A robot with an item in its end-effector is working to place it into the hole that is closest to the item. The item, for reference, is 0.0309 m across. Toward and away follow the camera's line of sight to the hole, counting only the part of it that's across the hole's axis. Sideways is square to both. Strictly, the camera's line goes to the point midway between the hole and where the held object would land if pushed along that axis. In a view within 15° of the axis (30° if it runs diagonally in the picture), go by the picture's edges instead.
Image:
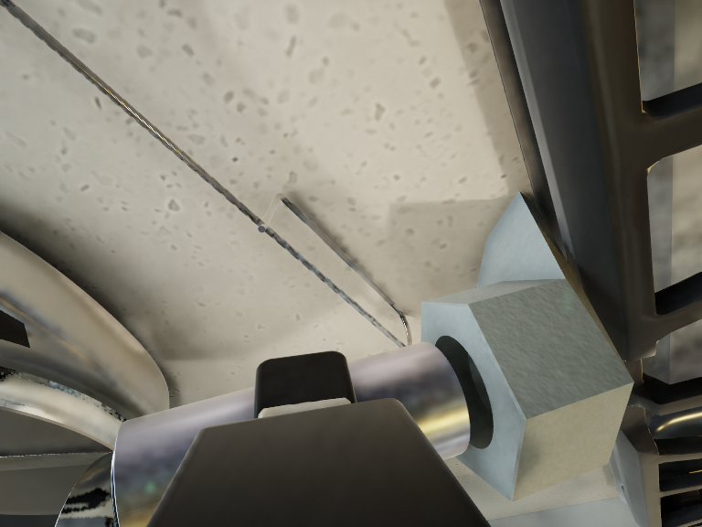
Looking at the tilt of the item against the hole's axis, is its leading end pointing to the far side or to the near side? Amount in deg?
3° to the far side
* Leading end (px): (438, 396)
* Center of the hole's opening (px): (460, 390)
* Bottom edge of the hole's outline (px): (481, 449)
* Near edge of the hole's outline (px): (484, 383)
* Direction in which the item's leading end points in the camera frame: [0.94, -0.18, 0.29]
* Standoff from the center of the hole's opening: 6.7 mm
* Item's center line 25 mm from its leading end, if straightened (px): (354, 422)
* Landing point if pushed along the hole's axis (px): (460, 389)
